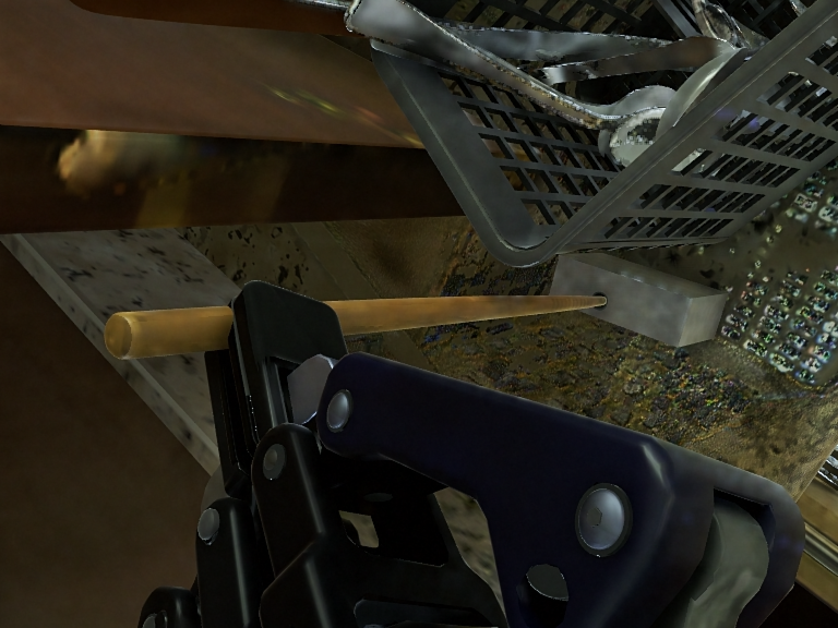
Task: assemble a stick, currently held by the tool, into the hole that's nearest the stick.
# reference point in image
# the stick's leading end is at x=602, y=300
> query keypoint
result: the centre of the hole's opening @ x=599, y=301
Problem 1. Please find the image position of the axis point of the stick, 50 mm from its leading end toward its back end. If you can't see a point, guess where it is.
x=550, y=304
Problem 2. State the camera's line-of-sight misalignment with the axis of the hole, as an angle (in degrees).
26.7°
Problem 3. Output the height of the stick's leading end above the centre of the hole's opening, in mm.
1.2 mm
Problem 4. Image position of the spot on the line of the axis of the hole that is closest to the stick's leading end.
x=597, y=301
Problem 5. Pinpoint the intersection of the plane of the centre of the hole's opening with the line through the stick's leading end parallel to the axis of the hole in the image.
x=604, y=300
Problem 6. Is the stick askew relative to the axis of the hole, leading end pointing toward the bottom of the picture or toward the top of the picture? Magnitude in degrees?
Down, 0.9°
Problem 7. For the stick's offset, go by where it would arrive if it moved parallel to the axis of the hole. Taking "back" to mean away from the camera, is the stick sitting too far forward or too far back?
too far forward
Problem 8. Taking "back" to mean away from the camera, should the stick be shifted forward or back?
back
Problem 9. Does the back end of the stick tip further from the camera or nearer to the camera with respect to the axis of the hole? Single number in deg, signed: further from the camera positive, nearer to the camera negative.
-6.1
